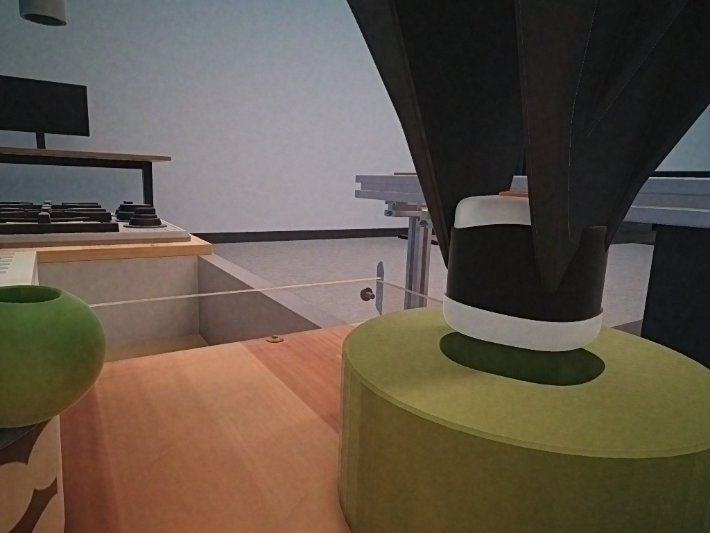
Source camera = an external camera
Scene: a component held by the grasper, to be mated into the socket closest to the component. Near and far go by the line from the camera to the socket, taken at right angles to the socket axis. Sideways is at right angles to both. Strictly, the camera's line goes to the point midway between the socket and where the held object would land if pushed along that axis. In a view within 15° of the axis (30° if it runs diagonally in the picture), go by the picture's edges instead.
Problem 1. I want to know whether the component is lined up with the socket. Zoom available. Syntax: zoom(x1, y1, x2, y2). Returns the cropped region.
zoom(360, 120, 710, 470)
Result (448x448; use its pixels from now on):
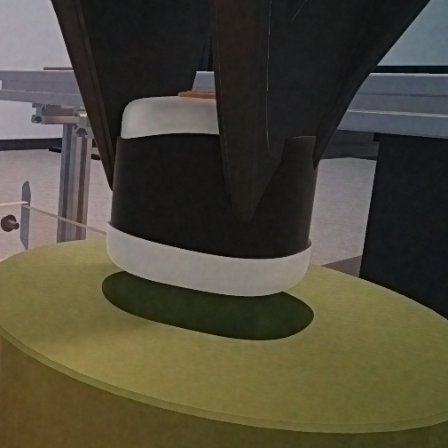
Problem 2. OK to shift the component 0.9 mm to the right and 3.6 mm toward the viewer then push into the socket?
Yes. It's already straight, so go ahead.
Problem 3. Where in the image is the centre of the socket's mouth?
(202, 296)
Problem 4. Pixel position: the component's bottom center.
(200, 266)
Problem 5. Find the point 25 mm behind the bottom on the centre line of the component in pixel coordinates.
(214, 133)
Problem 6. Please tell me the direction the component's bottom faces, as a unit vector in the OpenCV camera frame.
[-0.04, 0.98, 0.18]
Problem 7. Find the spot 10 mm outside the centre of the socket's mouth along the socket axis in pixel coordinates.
(207, 244)
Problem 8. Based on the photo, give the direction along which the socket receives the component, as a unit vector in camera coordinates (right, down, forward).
[-0.04, 0.98, 0.18]
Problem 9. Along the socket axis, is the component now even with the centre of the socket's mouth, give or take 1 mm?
no
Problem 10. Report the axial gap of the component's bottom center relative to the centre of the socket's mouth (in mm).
4.6 mm
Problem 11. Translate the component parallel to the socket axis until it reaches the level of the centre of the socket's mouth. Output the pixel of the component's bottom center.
(198, 290)
